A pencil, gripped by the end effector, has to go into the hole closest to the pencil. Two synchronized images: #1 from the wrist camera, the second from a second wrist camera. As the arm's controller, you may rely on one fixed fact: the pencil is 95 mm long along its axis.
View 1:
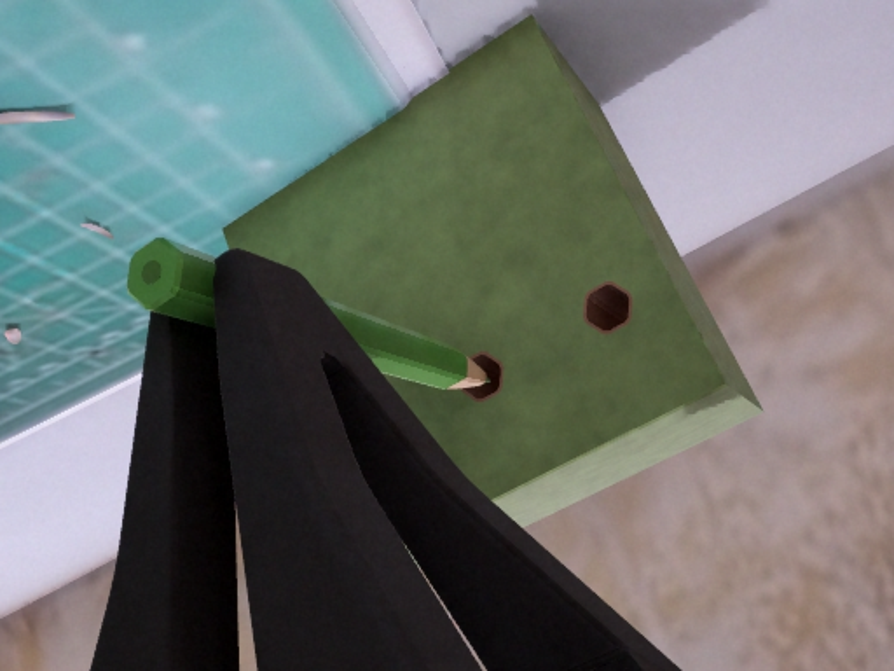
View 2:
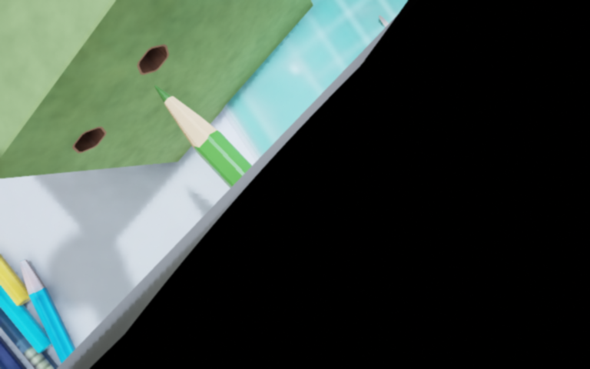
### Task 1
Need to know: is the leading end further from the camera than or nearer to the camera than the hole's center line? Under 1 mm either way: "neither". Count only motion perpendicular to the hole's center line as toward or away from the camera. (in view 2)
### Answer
nearer

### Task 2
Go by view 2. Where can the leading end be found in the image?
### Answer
x=155, y=86

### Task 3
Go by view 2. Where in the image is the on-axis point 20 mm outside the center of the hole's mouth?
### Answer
x=205, y=113

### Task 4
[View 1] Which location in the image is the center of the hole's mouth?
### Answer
x=481, y=376

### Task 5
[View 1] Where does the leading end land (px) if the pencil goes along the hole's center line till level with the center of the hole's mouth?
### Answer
x=502, y=385

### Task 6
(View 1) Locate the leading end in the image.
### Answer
x=489, y=380

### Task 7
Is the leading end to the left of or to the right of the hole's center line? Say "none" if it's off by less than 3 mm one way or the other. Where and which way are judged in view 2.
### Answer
left

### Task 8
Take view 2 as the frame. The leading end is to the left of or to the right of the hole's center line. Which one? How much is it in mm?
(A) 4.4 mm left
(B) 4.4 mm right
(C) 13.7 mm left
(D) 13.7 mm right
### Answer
A

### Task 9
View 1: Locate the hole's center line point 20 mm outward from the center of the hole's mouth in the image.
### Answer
x=438, y=363

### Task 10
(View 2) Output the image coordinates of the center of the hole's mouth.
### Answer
x=153, y=59

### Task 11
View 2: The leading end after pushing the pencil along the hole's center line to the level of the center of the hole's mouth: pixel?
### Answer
x=137, y=67

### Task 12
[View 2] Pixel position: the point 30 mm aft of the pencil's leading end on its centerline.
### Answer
x=235, y=170
